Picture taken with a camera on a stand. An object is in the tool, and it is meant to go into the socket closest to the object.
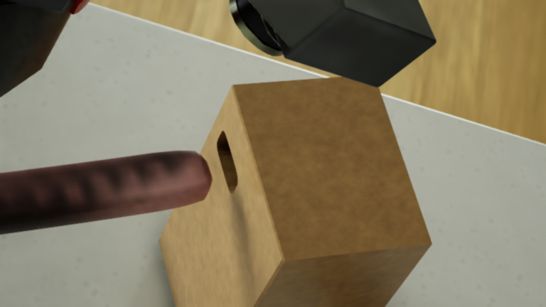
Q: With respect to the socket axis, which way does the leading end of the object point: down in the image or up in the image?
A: up
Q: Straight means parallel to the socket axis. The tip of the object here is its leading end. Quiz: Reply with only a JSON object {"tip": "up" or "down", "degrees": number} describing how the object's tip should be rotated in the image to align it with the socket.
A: {"tip": "down", "degrees": 4}
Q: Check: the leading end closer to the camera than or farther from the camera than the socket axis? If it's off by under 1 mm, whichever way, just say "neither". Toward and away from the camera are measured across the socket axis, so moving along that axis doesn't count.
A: closer
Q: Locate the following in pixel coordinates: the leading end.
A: (207, 173)
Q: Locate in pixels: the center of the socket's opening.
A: (227, 162)
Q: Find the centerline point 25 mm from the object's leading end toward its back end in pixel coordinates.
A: (135, 185)
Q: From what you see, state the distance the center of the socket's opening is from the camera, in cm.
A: 56.4 cm
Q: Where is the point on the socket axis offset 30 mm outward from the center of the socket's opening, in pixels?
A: (140, 170)
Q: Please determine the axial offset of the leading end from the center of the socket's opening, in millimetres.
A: 8.2
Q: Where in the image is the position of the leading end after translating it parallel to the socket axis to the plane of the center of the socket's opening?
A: (231, 170)
